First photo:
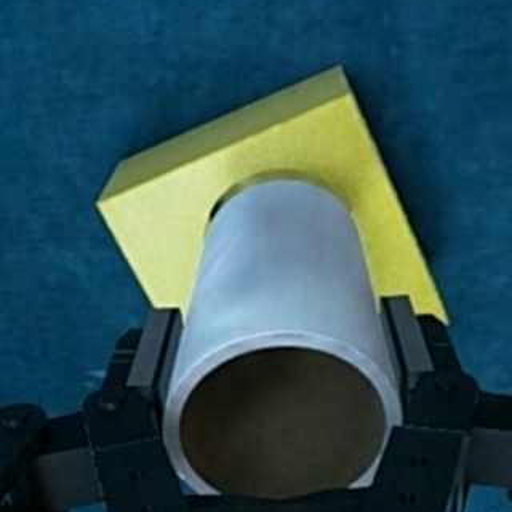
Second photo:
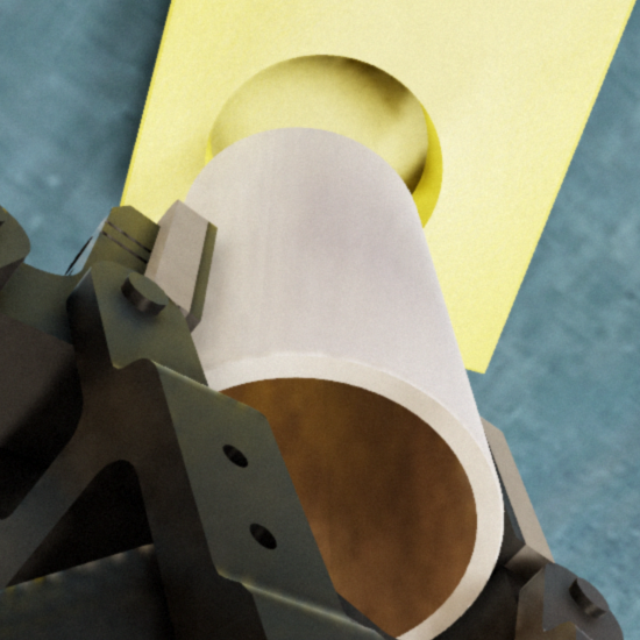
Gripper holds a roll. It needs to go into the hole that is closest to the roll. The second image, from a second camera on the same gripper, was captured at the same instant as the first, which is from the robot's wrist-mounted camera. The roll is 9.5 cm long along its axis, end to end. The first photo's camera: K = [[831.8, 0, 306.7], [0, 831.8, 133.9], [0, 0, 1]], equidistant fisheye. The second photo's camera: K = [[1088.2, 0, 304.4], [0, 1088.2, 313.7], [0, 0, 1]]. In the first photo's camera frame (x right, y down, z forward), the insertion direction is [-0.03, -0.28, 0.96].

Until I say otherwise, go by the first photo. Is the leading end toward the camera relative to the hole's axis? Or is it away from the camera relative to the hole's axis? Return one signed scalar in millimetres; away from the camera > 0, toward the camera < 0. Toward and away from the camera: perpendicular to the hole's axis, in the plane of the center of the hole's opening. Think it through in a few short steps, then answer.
The first photo: leading end at [281, 252], hole at [280, 238]
The second photo: leading end at [300, 240], hole at [324, 170]
Let g be the gap along the axis, d the offset away from the first photo's camera, and s the offset to the right in the first photo
s ≈ 0.5 mm
In the first photo it looks 4.1 mm out along the axis: 0.4 g + 0.92 d = 4.1
In the second photo it looks 12.6 mm out along the axis: 0.26 g - 0.6 d - 0.76 s = 12.6
Solving: g = 30.1 mm, d = -8.6 mm
=> -8.6
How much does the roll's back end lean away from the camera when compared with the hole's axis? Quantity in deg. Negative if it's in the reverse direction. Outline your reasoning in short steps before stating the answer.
Leading end at [281, 252]
50 mm back along its center line: [281, 328]
If it were straight, that would be at [282, 336]
The difference has a component of 7.6 px toward the camera
At about 3.51 px/mm, that's 7.6 / 3.51 = 2.2 mm
Its back end leans asin(2.2 / 50) = 3° that way, so its leading end points away from the camera
=> -3
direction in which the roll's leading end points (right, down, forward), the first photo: [-0.03, -0.24, 0.97]
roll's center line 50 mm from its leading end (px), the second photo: [301, 354]
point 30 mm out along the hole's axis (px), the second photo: [331, 210]
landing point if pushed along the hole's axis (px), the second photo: [297, 197]
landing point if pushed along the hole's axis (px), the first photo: [281, 215]
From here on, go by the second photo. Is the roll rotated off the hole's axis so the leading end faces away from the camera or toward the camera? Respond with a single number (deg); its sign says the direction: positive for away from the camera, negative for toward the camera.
-2
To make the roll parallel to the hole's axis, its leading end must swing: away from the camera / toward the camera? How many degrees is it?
away, 2°
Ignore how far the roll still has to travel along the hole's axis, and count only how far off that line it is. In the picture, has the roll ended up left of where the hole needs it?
Yes
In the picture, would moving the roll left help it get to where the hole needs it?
No
